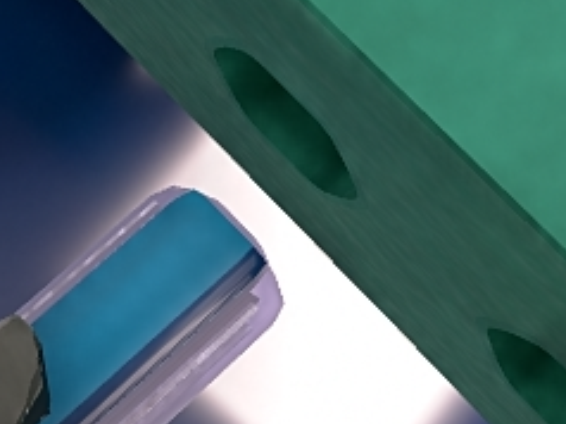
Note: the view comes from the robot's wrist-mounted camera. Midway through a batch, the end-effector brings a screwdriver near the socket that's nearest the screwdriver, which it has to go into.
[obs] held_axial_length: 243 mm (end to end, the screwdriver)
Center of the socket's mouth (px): [284, 123]
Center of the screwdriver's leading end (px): [238, 235]
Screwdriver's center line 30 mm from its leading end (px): [63, 392]
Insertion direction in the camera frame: [0.74, -0.64, 0.19]
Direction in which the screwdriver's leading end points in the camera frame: [0.73, -0.63, 0.27]
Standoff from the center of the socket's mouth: 17 mm
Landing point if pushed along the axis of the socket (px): [332, 150]
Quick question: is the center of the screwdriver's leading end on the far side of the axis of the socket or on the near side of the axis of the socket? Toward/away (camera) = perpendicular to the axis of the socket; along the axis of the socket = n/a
Near side
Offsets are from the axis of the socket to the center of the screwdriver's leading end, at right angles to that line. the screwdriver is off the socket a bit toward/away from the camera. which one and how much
toward, 10 mm
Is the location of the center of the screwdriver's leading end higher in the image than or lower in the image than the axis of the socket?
Lower
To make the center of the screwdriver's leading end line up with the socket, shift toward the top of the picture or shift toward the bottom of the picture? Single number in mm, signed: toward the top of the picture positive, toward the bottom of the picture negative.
7
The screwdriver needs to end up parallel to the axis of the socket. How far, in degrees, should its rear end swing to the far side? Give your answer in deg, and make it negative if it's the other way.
4
